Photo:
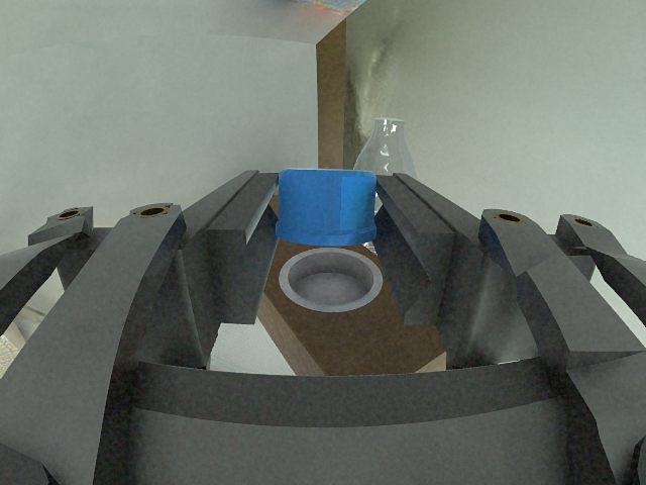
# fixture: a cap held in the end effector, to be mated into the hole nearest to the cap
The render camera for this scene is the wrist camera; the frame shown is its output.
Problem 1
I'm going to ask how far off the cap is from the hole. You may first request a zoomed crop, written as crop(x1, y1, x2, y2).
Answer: crop(160, 90, 540, 470)
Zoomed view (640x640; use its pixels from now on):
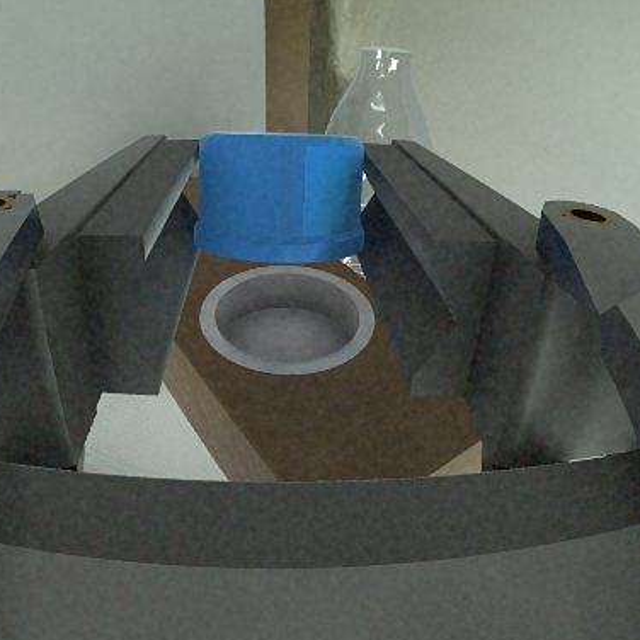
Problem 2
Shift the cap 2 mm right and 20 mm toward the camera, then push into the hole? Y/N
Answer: No. That move goes the wrong way. Swing the cap's back end 18° toward the camera, pivoting on its leading end. Move the cap 2 mm right and 20 mm away from the camera. Then guide it straight in.
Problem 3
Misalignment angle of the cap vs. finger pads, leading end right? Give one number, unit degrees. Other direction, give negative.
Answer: -1
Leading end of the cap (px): [278, 241]
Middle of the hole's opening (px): [287, 313]
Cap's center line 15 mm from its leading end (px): [281, 164]
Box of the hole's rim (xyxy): [214, 273, 359, 362]
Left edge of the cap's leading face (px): [195, 239]
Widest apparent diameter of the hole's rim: 145 px
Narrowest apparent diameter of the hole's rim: 89 px
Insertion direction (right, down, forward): [-0.01, 0.85, 0.53]
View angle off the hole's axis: 52°
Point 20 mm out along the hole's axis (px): [289, 246]
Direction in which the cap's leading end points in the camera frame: [-0.03, 0.97, 0.24]
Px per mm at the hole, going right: 3.9
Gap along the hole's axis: 33 mm
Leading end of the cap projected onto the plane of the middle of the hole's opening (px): [276, 365]
